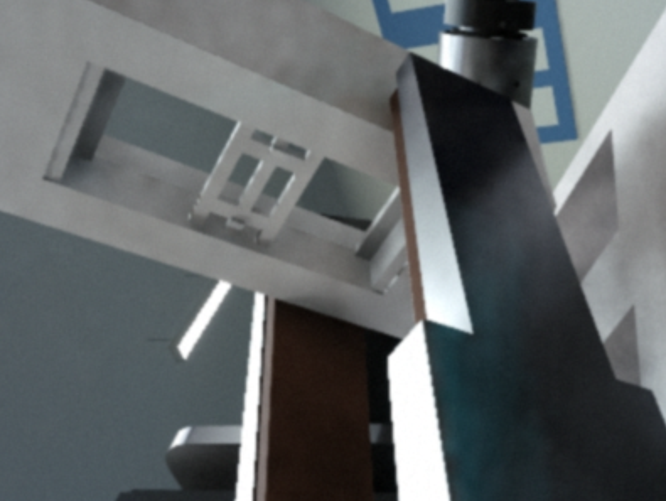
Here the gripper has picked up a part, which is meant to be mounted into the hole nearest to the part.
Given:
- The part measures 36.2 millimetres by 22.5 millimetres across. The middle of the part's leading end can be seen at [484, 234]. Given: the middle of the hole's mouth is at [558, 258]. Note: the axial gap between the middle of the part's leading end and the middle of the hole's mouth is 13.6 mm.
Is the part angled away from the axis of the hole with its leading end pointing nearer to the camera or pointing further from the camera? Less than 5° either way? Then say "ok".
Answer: Further
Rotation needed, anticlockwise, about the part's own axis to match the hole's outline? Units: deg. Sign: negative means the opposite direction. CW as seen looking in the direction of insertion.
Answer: -3
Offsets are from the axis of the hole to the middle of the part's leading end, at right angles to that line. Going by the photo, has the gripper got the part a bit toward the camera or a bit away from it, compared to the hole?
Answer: A bit toward the camera, 2.0 mm.
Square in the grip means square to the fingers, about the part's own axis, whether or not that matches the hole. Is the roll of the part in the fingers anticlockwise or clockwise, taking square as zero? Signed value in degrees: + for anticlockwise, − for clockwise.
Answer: 3
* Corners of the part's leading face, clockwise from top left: [535, 112], [568, 200], [435, 354], [421, 260]
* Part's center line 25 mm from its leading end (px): [347, 179]
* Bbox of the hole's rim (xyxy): [507, 127, 623, 386]
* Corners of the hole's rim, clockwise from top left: [611, 127], [623, 222], [507, 386], [512, 285]
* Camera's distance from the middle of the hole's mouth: 13.6 cm
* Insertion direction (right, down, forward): [0.93, 0.35, 0.13]
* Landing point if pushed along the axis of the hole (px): [561, 263]
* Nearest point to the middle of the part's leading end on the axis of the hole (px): [483, 230]
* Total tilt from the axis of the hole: 16°
